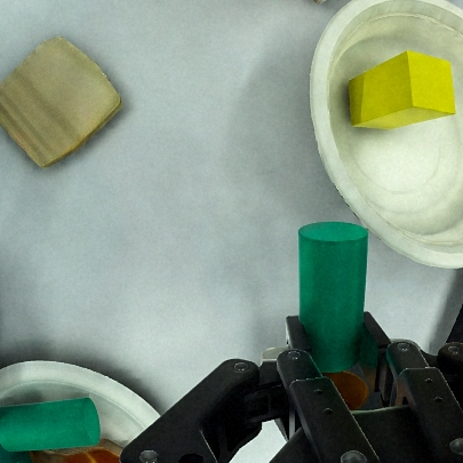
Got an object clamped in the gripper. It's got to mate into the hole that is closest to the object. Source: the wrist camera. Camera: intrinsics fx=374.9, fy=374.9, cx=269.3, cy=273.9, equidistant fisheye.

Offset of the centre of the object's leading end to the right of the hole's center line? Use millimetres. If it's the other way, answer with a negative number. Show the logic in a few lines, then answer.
Leading end at (329,354), hole at (335,390)
Gap along the axis ≈ 15.3 mm
Pushed straight in, it lands at (327,379)
Its miss has a component of 8.7 px to the left
Scale that way ≈ 2.08 px/mm
Offset = 8.7 / 2.08 = 4.2 mm
Final answer: -4.2

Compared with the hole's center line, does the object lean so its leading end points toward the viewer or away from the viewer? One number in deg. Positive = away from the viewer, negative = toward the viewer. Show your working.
If it were straight, the object would be seen about 54° from end-on
It's seen about 55° from end-on
Its tail end leans 55 - 54 = 1° away from the viewer, so its leading end points toward the viewer
Final answer: -1

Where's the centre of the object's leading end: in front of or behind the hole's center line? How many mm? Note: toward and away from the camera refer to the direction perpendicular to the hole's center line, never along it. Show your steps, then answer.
Leading end at (329,354), hole at (335,390)
Gap along the axis ≈ 15.3 mm
Pushed straight in, it lands at (327,379)
Its miss has a component of 10.0 px away from the viewer
Scale that way ≈ 1.35 px/mm
Offset = 10.0 / 1.35 = 7.4 mm
Final answer: 7.4 mm behind
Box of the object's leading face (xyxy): [299, 338, 359, 373]
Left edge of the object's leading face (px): (299,353)
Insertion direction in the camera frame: [0.04, 0.91, 0.40]
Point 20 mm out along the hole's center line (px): (338,356)
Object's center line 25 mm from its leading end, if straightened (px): (332,307)
